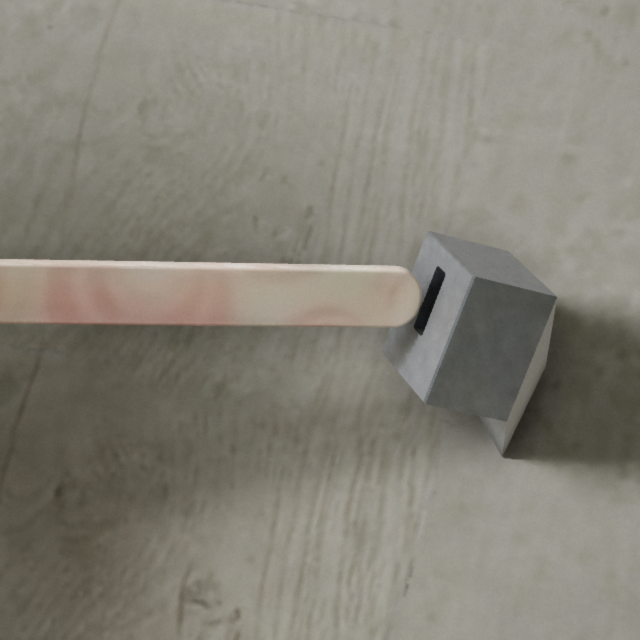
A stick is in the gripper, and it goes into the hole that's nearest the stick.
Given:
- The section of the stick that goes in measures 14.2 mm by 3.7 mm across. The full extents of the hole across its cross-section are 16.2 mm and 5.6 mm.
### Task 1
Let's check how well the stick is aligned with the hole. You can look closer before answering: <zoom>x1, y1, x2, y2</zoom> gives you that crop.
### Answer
<zoom>160, 110, 470, 420</zoom>
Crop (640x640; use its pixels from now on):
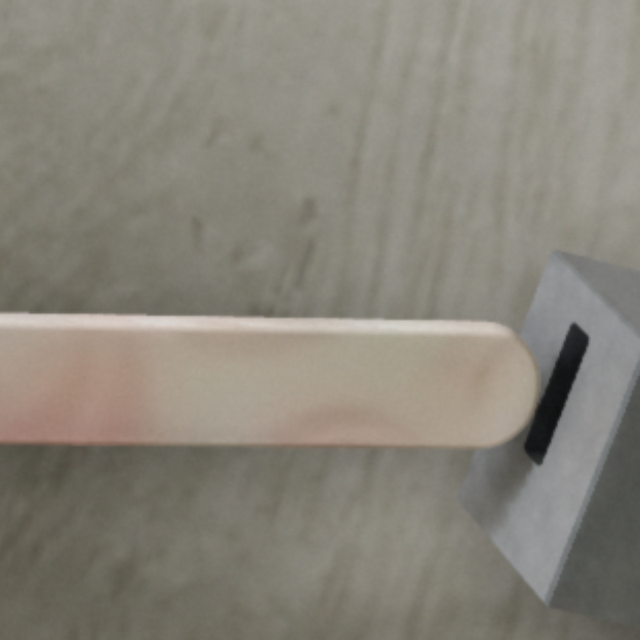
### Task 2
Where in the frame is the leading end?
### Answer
[536, 386]
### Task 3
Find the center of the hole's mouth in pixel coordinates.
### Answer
[556, 394]
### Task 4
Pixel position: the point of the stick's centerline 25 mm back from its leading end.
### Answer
[319, 383]
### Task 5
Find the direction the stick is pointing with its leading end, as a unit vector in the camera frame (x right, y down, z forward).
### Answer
[0.97, 0.01, 0.24]
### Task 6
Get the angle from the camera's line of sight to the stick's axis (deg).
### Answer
74
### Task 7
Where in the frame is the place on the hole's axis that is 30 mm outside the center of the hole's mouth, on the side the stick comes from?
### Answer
[318, 337]
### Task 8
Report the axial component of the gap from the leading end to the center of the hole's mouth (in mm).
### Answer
2.7
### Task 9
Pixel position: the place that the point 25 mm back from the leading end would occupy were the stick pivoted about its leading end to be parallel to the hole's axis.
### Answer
[338, 338]
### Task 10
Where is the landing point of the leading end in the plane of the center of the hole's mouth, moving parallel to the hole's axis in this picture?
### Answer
[557, 391]
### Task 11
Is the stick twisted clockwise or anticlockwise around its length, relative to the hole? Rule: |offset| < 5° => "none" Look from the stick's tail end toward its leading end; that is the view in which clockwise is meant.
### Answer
none
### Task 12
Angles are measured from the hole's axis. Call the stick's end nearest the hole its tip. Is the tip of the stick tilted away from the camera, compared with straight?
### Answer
No
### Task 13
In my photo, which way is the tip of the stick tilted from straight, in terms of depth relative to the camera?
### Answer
Toward the camera
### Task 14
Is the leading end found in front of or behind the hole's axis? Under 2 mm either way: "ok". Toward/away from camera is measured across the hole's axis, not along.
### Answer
ok
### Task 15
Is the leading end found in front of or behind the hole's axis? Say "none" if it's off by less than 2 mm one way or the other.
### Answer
none
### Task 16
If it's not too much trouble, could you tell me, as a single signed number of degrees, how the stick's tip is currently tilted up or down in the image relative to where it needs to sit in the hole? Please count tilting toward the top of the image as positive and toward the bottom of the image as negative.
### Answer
+12°
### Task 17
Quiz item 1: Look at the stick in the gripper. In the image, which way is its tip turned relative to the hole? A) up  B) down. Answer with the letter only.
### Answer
A
